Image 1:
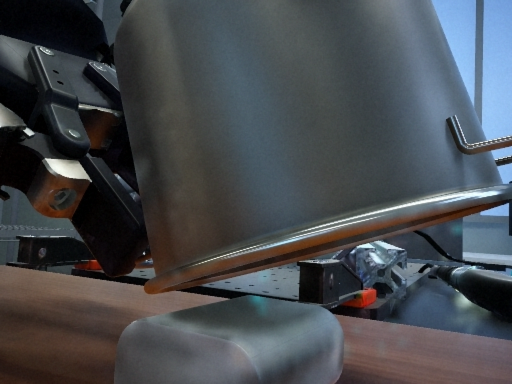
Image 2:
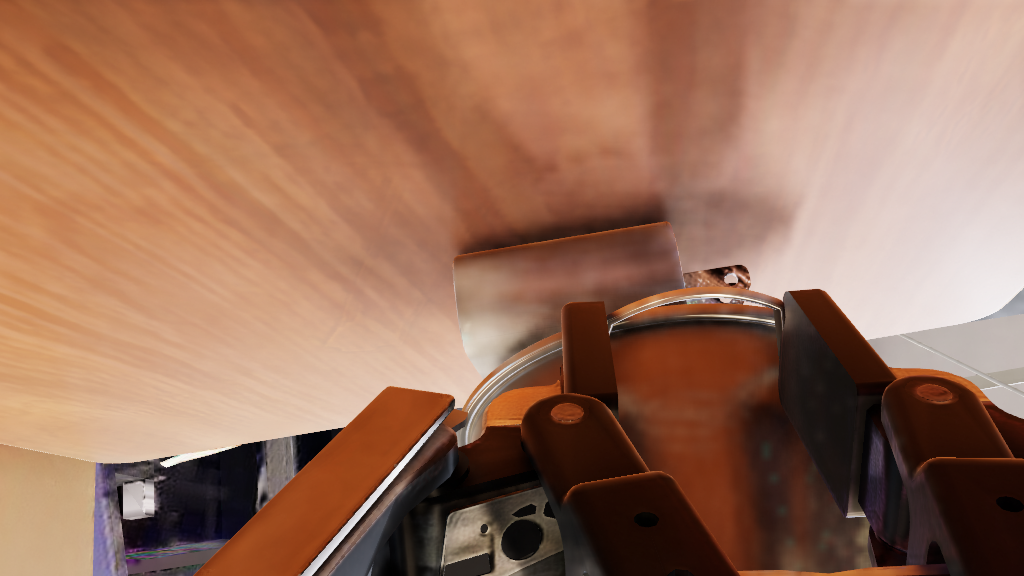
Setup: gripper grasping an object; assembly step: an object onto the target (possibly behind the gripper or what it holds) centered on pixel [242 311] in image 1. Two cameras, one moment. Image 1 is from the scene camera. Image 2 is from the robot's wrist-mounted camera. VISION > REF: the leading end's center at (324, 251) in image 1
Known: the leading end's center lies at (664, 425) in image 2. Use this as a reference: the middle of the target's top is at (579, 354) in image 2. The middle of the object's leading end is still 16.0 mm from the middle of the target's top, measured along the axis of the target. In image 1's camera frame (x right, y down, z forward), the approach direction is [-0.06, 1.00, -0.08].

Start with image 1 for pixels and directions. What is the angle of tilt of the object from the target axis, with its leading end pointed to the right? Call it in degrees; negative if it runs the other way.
18

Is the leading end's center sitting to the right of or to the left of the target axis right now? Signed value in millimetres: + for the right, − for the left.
20.8

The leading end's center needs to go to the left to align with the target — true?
yes

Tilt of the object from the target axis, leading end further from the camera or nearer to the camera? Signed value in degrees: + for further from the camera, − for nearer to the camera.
-6

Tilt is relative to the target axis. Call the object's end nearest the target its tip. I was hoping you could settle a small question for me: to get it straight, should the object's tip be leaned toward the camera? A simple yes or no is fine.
No

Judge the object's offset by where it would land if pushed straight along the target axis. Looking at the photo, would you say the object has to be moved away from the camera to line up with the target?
No

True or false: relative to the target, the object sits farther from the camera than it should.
True

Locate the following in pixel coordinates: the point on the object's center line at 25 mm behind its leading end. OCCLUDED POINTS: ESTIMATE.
(300, 166)

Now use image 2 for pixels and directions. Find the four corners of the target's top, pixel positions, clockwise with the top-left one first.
(462, 355), (690, 319), (682, 354), (483, 384)

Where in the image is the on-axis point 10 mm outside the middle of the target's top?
(585, 398)

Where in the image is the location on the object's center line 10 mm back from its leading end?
(671, 465)

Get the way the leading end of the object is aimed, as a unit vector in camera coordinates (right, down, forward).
[-0.04, -0.80, 0.60]

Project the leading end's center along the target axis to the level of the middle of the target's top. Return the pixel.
(652, 358)

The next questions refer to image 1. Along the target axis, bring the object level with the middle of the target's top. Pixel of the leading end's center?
(321, 310)

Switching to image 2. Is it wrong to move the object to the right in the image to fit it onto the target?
Yes

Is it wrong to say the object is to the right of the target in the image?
No

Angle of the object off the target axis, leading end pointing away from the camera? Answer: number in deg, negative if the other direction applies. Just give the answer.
19

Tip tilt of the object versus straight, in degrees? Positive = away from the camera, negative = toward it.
+19°
